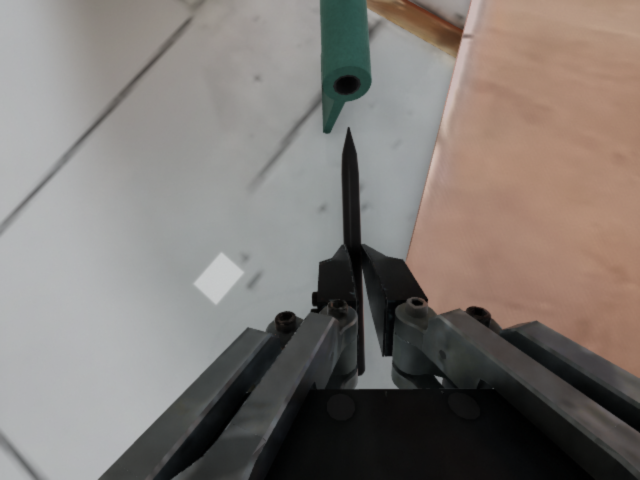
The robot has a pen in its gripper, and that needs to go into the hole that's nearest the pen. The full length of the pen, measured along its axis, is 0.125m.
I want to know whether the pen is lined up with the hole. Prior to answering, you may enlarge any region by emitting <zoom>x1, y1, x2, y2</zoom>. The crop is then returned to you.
<zoom>270, 40, 430, 200</zoom>
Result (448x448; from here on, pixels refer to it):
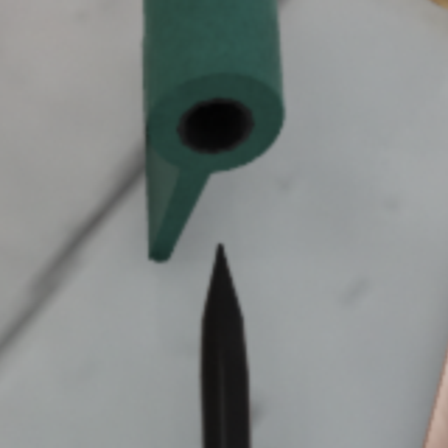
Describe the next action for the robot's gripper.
Tilt the pen's tail end 8.6° towards the camera, pivoting on its leading end. Shift the pen 1.7 mm towards the camera. Then slide it straight in.
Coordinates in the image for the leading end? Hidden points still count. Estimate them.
[220, 244]
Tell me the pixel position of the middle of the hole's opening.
[215, 127]
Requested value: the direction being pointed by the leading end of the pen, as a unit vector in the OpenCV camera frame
[-0.03, -1.00, 0.01]
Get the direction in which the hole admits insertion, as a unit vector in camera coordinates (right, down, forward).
[-0.03, -0.99, 0.16]
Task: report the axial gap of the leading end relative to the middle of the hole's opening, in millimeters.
22.6
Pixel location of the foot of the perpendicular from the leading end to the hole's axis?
[221, 239]
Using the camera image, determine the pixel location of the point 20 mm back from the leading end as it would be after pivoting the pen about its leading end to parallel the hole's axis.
[225, 347]
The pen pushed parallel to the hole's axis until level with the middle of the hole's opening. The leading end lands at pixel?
[214, 134]
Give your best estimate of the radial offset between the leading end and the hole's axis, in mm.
1.8
